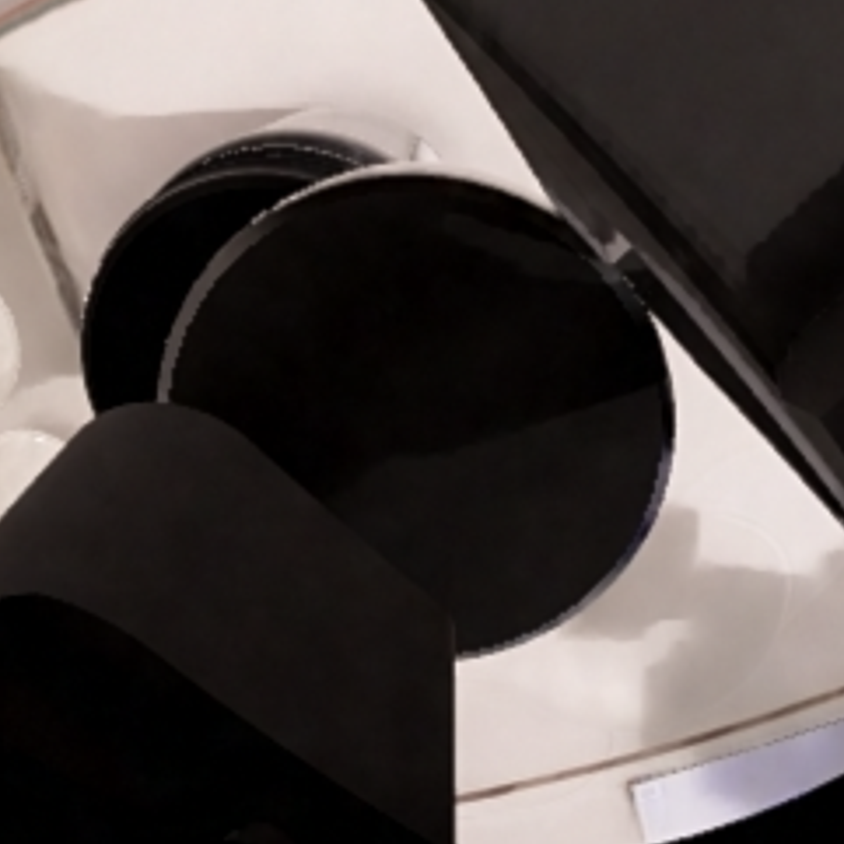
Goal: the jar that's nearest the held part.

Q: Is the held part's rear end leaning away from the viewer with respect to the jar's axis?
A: no
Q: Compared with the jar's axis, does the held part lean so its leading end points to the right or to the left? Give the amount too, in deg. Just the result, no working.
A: right, 4 deg
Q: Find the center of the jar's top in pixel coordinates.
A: (261, 374)
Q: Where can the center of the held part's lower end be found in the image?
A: (419, 401)
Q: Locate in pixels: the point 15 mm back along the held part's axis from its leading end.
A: (410, 444)
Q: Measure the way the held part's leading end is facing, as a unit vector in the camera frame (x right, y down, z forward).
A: [0.03, -0.33, 0.94]
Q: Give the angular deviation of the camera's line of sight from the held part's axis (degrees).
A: 20 deg
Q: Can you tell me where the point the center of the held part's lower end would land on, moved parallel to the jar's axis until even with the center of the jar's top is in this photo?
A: (420, 389)
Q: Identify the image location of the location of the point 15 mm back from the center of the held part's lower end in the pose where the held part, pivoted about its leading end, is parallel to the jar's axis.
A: (416, 451)
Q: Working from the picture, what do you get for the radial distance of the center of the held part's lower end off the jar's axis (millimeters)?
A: 22.9 mm
